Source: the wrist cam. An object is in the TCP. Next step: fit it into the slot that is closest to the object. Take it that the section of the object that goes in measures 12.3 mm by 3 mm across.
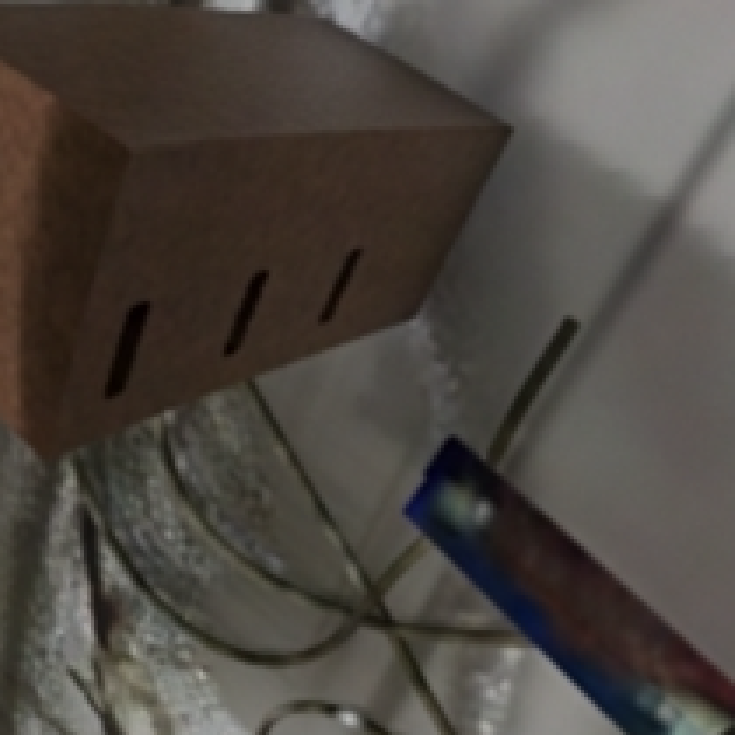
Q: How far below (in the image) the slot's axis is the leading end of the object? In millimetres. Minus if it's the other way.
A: 1.7
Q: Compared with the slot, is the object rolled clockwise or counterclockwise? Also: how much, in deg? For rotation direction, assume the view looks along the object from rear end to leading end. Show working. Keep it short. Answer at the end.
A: Across its leading end, its midline runs from (402, 509) to (454, 434)
Matched to the slot, that would run from (409, 507) to (447, 435)
So it's rolled about 15° clockwise
So: Clockwise, 15 degrees
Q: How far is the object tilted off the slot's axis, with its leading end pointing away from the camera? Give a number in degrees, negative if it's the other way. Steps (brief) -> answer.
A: If it were straight, the object would be seen about 76° from end-on
It's seen about 67° from end-on
Its rear end leans 76 - 67 = 9° toward the camera, so its leading end points away from the camera
So: 9
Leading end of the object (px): (428, 472)
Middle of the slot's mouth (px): (245, 313)
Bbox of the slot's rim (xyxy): [220, 267, 272, 358]
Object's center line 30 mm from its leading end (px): (618, 651)
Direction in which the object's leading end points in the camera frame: [-0.70, -0.67, 0.26]
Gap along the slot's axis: 32.1 mm
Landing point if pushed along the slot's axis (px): (232, 320)
